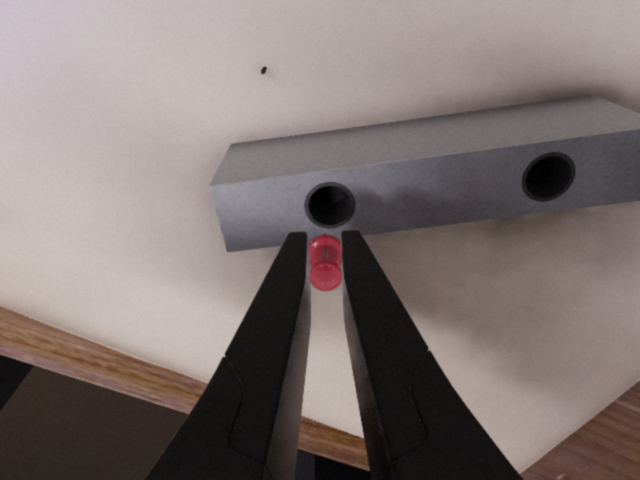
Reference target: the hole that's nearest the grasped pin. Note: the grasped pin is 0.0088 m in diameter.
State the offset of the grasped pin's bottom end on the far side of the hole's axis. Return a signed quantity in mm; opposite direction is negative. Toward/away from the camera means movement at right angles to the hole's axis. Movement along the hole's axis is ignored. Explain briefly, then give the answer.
Leading end at (324, 232), hole at (329, 205)
Gap along the axis ≈ 14.7 mm
Pushed straight in, it lands at (323, 208)
Its miss has a component of 2.2 px away from the camera
Scale that way ≈ 3.19 px/mm
Offset = 2.2 / 3.19 = 0.7 mm
Answer: 0.7
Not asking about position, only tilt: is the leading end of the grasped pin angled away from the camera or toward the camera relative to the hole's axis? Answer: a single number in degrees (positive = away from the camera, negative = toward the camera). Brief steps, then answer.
Leading end at (324, 232)
20 mm back along its center line: (325, 268)
If it were straight, that would be at (326, 275)
The difference has a component of 6.9 px toward the camera
At about 3.84 px/mm, that's 6.9 / 3.84 = 1.8 mm
Its tail end leans asin(1.8 / 20) = 5° that way, so its leading end points away from the camera
Answer: 5
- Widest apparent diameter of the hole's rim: 43 px
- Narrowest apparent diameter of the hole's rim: 39 px
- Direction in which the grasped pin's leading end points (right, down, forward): [0.00, -0.40, 0.92]
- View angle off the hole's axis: 25°
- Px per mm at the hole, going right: 3.5
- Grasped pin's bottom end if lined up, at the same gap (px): (331, 229)
